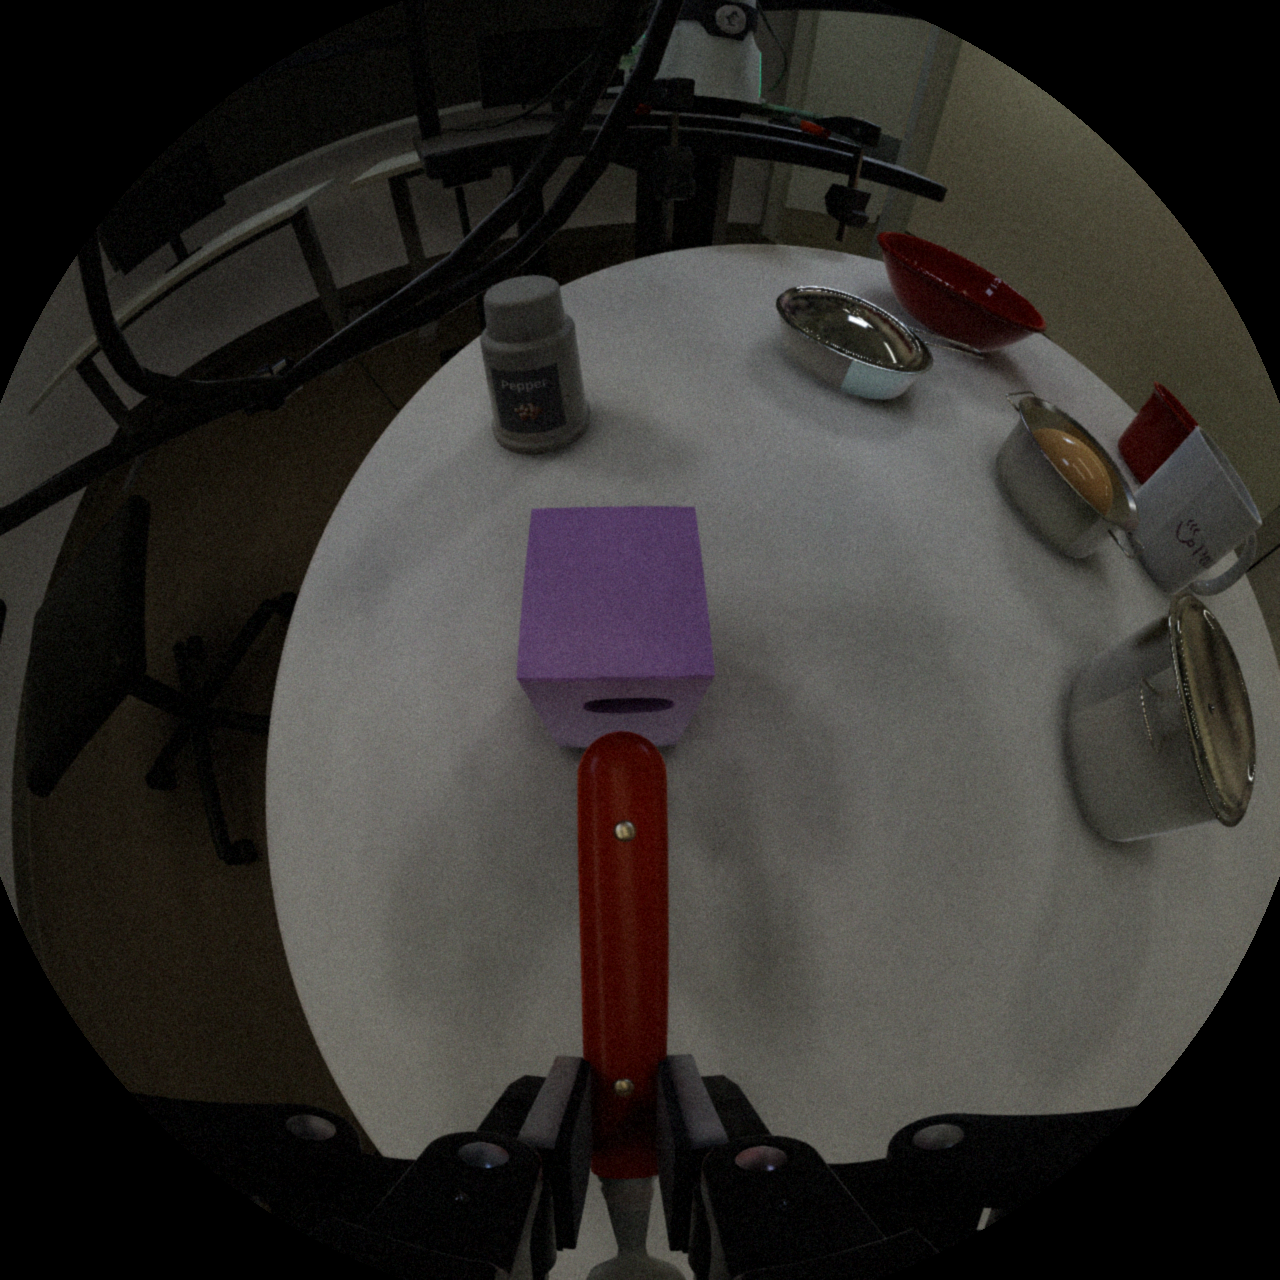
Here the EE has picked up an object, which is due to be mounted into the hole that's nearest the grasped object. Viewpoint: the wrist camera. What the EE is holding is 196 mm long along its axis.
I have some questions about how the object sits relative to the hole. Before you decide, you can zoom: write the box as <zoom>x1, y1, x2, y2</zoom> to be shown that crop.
<zoom>350, 600, 850, 1100</zoom>
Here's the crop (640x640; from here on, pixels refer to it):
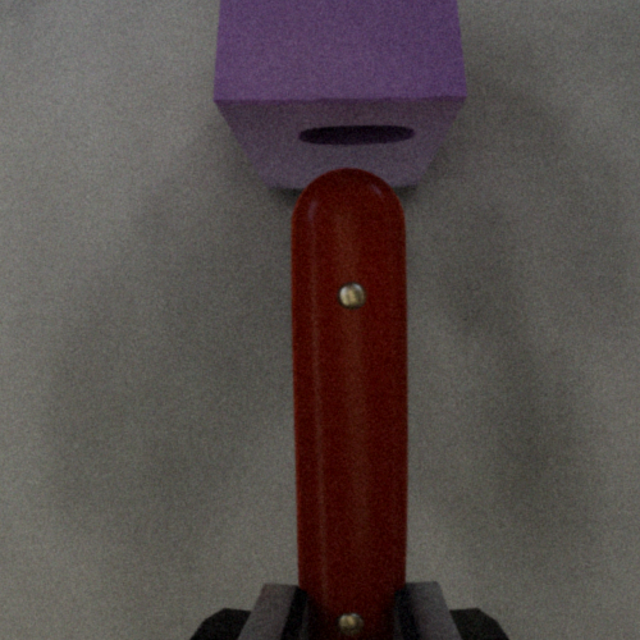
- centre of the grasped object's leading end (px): [347, 169]
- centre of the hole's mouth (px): [356, 135]
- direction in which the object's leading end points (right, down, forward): [-0.03, -0.88, 0.47]
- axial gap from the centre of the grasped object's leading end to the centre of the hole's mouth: 7 mm
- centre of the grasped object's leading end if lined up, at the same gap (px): [357, 176]
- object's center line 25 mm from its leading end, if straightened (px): [352, 331]
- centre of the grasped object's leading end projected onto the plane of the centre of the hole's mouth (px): [346, 126]
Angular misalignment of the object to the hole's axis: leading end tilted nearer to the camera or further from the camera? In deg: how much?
4° further
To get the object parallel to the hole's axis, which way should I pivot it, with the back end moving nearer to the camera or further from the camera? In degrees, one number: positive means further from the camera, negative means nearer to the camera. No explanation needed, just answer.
+4
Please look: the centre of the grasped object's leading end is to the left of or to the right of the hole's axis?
left
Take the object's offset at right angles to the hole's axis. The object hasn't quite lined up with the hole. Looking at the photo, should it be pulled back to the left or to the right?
It should be pulled back to the right.
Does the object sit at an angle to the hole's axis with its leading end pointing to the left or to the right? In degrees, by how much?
1° right
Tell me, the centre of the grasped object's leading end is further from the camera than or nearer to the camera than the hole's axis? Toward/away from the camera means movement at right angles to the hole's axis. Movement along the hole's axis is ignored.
nearer
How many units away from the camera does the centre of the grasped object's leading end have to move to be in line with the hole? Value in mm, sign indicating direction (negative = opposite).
+5
